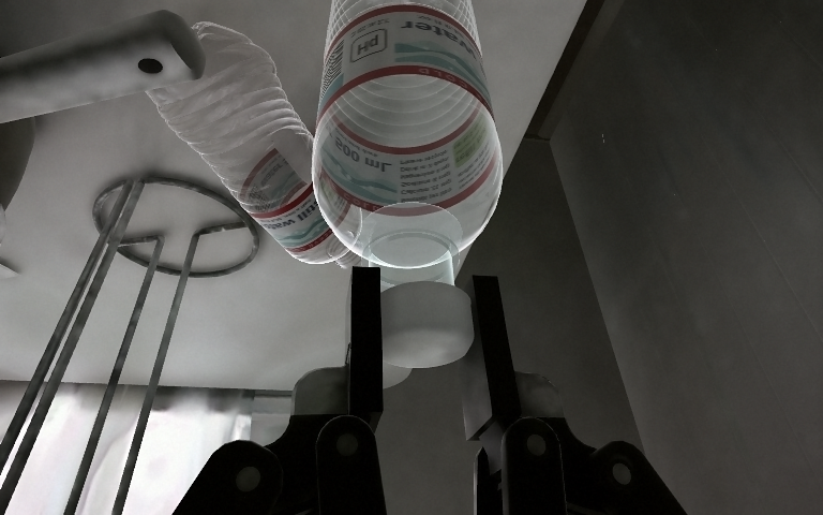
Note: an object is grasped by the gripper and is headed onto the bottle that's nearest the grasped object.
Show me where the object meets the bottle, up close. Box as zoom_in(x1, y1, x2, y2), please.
zoom_in(320, 140, 560, 380)
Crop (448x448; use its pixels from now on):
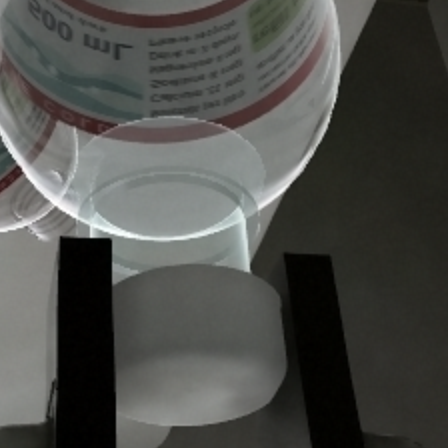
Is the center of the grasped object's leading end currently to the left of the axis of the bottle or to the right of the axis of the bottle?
Right
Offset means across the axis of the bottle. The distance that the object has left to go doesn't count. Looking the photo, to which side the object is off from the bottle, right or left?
Right
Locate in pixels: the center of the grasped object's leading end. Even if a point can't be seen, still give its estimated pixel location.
(187, 317)
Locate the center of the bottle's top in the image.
(168, 231)
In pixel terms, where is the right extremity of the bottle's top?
(260, 226)
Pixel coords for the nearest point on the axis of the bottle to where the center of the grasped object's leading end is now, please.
(172, 316)
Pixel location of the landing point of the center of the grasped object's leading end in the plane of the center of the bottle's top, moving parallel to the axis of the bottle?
(182, 231)
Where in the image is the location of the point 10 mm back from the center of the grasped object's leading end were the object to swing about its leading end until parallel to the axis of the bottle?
(190, 380)
